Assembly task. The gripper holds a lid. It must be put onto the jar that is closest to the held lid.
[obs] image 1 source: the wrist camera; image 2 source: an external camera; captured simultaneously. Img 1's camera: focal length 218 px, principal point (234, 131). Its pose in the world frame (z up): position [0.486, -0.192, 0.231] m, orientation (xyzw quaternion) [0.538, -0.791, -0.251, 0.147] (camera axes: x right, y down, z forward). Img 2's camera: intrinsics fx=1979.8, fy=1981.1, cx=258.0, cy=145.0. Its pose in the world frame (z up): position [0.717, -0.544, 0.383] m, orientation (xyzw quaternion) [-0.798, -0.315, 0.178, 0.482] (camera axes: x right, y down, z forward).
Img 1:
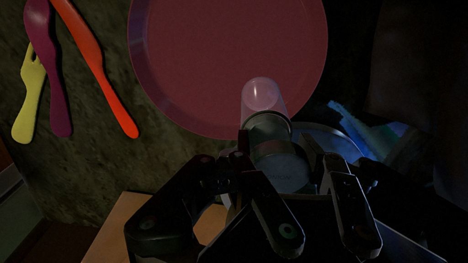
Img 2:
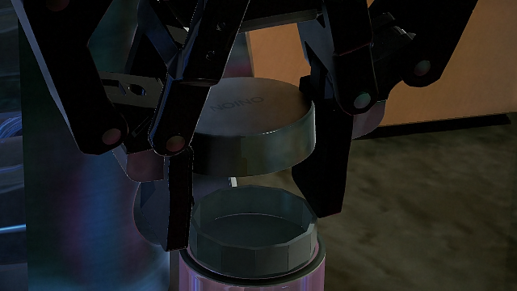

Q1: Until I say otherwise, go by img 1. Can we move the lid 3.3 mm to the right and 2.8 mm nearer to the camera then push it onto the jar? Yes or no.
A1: No. That move goes the wrong way. Swing the lid's back end 5° nearer to the camera, pivoting on its leading end. Shift the lid 3.3 mm to the left and 2.8 mm nearer to the camera. Then push it straight on.
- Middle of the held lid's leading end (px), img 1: (275, 162)
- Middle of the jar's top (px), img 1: (267, 140)
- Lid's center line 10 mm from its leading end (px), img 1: (277, 173)
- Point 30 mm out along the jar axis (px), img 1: (271, 167)
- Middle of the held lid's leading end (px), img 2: (239, 145)
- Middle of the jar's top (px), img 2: (253, 216)
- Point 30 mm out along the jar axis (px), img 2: (255, 124)
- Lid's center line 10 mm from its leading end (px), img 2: (238, 113)
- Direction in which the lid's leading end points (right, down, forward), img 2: [0.04, 0.91, 0.41]
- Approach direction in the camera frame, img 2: [-0.02, 0.88, 0.47]
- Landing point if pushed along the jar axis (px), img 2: (238, 215)
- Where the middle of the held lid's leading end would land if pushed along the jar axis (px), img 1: (271, 142)
